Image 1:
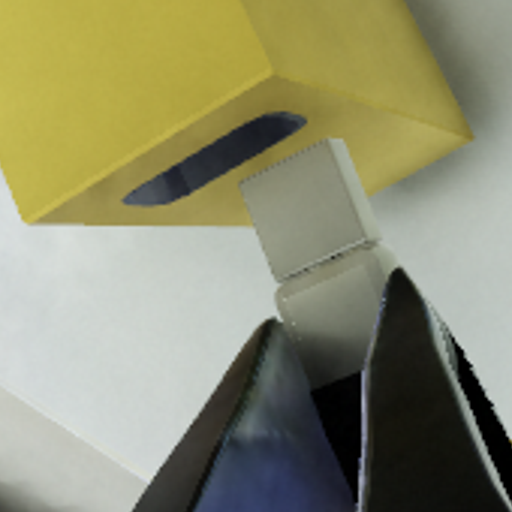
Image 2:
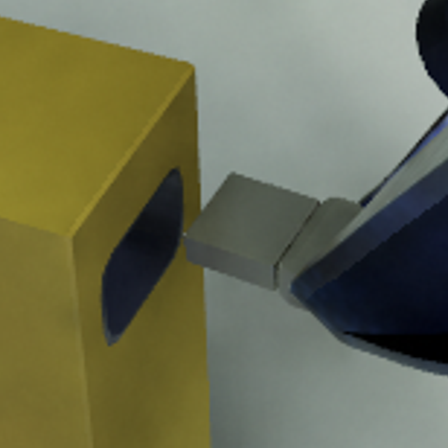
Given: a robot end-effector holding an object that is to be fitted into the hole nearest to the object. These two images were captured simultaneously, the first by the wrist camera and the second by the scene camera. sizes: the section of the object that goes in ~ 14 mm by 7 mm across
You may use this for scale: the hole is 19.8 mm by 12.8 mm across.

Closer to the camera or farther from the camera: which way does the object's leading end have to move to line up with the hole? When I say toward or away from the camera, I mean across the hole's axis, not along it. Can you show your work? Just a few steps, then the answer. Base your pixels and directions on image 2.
Image 2: leading end at [207, 215], hole at [143, 256]
Image 1: leading end at [289, 160], hole at [215, 161]
Let g be the gap along the axis, d the offset away from image 2's camera, and s the offset downward in image 2
s ≈ -6.6 mm
In image 2 it looks 5.9 mm out along the axis: 0.94 g + 0.35 d + 0.01 s = 5.9
In image 1 it looks 7.4 mm across the axis (right is positive): 0.91 d - 0.41 s = 7.4
Solving: g = 4.4 mm, d = 5.2 mm
Answer: Closer

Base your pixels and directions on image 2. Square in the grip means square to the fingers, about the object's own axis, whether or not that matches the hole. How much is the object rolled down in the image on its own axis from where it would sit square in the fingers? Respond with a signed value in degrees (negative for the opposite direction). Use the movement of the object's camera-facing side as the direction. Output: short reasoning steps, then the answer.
Across its leading end, its midline runs from [183, 249] to [231, 183]
Square in the fingers, that would run from [183, 248] to [231, 183]
So it's rolled about 1° down in the image
Answer: 1

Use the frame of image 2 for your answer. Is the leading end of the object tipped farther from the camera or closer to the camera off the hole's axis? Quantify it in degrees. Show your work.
If it were straight, the object would be seen about 71° from end-on
It's seen about 68° from end-on
Its rear end leans 71 - 68 = 3° closer to the camera, so its leading end points farther from the camera
Answer: 3° farther

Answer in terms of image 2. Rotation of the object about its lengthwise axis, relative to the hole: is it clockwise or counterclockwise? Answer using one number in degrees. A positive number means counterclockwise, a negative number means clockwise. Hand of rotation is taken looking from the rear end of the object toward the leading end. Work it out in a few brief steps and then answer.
Across its leading end, its midline runs from [183, 249] to [231, 183]
Matched to the hole, that would run from [182, 246] to [231, 185]
So it's rolled about 4° counterclockwise
Answer: 4

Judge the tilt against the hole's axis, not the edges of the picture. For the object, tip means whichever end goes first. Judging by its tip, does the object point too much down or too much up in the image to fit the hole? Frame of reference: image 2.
up

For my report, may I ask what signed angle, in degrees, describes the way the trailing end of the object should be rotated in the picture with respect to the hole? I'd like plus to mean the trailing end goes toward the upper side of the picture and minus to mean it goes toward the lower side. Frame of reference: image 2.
+3°
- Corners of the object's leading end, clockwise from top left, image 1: [234, 182], [327, 135], [344, 138], [254, 183]
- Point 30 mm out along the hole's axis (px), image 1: [328, 404]
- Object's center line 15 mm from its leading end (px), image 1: [339, 288]
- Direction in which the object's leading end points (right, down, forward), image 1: [-0.36, -0.92, 0.11]
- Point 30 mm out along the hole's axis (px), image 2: [386, 327]
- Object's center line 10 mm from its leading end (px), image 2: [283, 240]
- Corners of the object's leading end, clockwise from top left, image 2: [230, 169], [232, 197], [184, 262], [181, 235]
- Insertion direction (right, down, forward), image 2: [-0.87, -0.28, 0.41]
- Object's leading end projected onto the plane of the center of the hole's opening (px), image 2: [173, 206]
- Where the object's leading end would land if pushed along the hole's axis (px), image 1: [272, 124]
